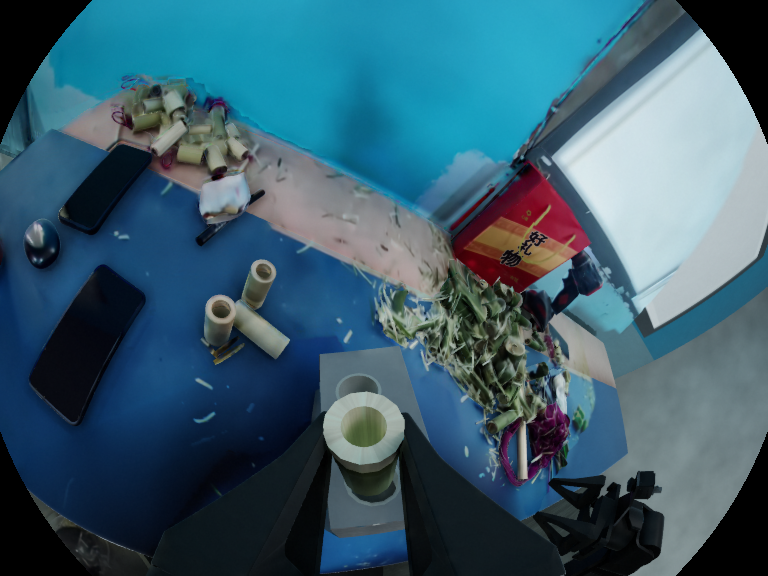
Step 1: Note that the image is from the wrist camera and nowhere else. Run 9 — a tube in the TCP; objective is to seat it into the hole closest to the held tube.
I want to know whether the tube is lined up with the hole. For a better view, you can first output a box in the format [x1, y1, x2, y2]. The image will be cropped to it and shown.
[260, 346, 490, 576]
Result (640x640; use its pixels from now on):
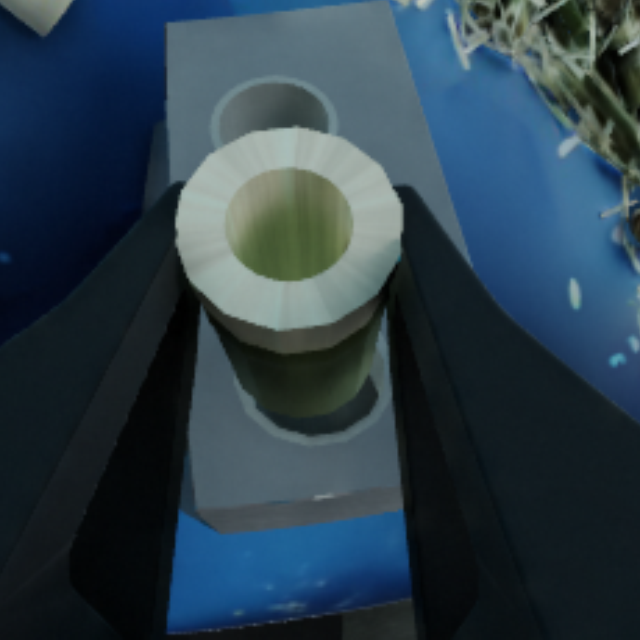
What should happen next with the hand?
Tilt the tube's rear end 5° further from the camera, pivoting on its leading end. Move the tube 2 mm to the right and 7 mm further from the camera. Then slide it straight in.
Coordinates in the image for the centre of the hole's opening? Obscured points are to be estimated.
(314, 372)
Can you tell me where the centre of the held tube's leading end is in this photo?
(301, 353)
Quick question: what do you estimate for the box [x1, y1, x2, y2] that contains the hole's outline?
[244, 312, 384, 435]
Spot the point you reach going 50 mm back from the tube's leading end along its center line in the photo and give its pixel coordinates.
(291, 263)
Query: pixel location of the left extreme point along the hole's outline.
(243, 375)
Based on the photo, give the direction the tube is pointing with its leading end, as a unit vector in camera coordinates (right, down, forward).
[-0.02, 0.79, 0.62]
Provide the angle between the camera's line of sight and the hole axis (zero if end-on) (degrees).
18°
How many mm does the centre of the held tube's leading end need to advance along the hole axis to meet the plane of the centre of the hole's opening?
34 mm
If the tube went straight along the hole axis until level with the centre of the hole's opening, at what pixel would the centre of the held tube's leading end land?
(307, 401)
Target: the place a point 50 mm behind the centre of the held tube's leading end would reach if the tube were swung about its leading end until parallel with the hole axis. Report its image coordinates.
(290, 234)
